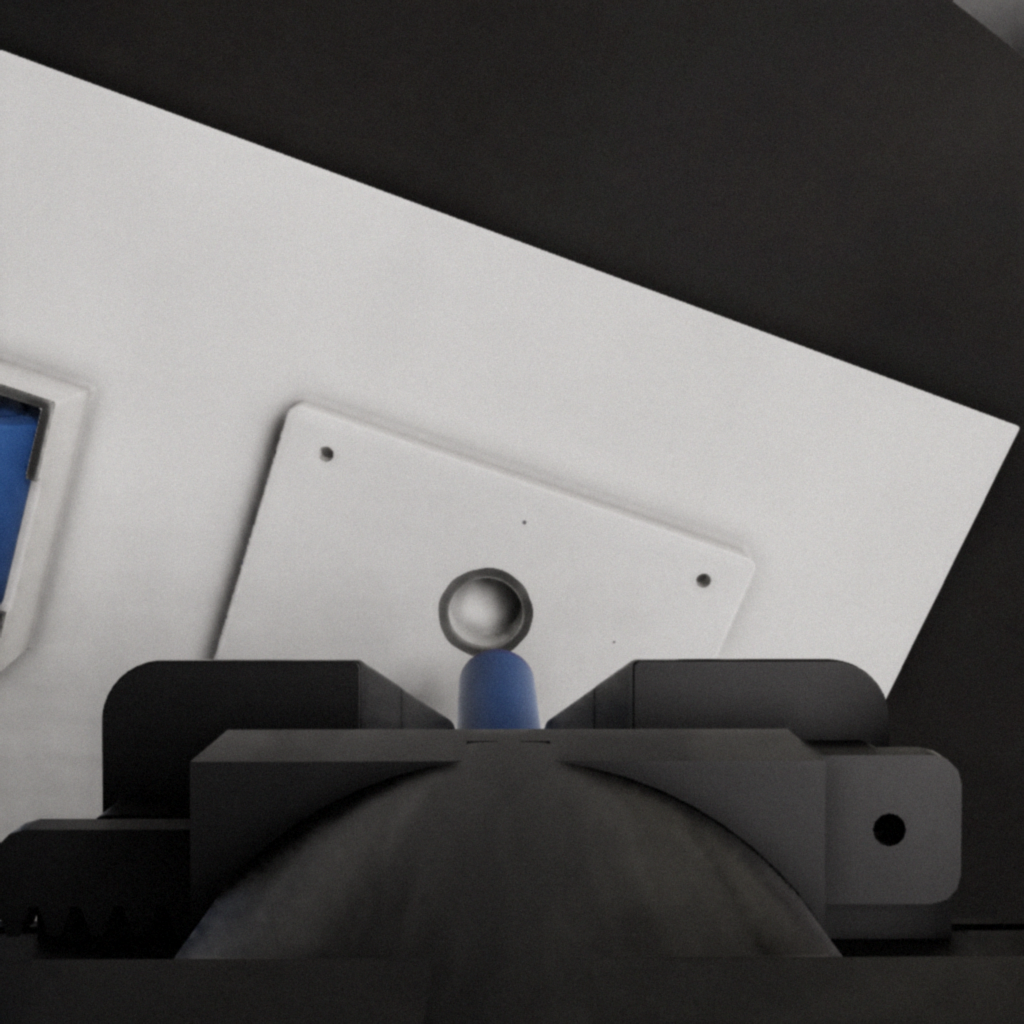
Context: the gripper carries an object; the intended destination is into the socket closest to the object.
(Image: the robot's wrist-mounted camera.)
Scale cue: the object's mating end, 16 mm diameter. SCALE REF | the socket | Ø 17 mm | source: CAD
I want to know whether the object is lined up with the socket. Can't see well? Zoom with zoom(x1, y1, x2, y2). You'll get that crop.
zoom(420, 520, 700, 800)
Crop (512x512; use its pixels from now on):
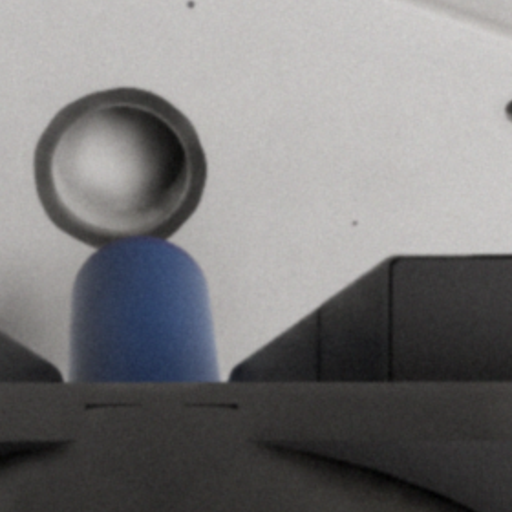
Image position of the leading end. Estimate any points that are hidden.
[140, 298]
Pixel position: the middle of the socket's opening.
[119, 170]
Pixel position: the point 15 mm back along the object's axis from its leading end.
[141, 356]
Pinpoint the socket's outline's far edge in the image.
[120, 233]
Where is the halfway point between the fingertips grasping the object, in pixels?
[158, 424]
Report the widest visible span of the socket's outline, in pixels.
135
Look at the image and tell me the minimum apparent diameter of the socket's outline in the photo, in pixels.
126
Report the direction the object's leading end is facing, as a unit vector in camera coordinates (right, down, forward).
[-0.03, -0.24, 0.97]
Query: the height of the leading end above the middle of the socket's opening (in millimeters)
22
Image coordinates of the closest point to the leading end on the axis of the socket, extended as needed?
[119, 240]
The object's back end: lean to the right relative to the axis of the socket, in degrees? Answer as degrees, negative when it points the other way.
0
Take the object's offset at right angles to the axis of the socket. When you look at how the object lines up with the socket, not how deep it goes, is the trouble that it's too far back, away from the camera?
Yes
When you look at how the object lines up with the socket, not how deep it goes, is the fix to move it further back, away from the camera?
No
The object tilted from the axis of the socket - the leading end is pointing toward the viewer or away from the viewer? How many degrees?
1° away
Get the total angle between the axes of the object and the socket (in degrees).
1
